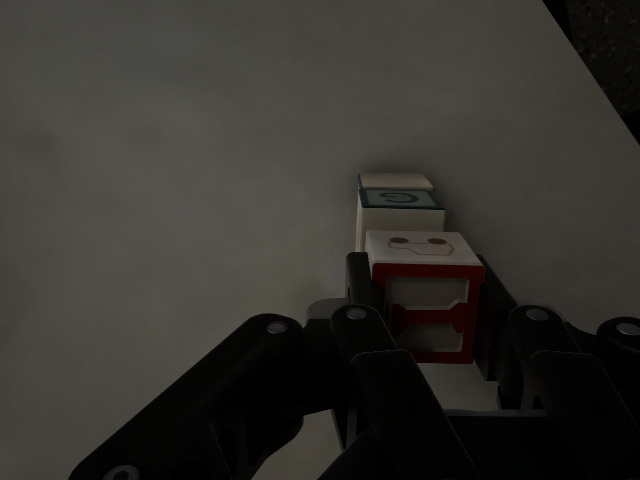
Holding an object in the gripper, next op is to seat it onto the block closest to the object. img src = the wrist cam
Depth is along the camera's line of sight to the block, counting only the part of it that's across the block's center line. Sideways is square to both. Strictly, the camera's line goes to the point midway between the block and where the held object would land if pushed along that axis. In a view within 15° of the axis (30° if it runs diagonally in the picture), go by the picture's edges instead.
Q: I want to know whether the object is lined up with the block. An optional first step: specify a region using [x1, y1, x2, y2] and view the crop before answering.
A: [330, 170, 490, 330]
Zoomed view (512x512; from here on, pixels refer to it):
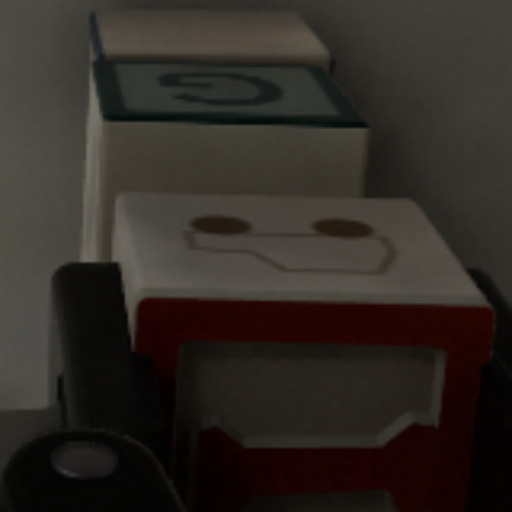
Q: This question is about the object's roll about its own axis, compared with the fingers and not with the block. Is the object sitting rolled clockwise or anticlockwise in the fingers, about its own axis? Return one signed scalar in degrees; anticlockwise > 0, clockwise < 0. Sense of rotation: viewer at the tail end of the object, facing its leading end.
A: 0
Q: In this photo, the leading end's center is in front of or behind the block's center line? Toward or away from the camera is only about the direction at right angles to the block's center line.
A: Behind
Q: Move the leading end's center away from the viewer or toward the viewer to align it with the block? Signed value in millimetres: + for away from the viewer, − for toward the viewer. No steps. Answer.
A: -1.7
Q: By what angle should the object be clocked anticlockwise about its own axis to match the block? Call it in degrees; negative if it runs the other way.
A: 0
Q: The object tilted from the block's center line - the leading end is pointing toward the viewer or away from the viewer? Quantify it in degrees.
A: Toward, 1°
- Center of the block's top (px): (227, 247)
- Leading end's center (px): (255, 333)
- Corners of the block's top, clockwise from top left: (100, 114), (373, 122), (349, 375), (88, 367)
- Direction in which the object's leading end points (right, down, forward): [0.02, -0.32, 0.95]
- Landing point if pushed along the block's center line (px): (229, 262)
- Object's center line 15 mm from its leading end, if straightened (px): (276, 392)
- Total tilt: 1°
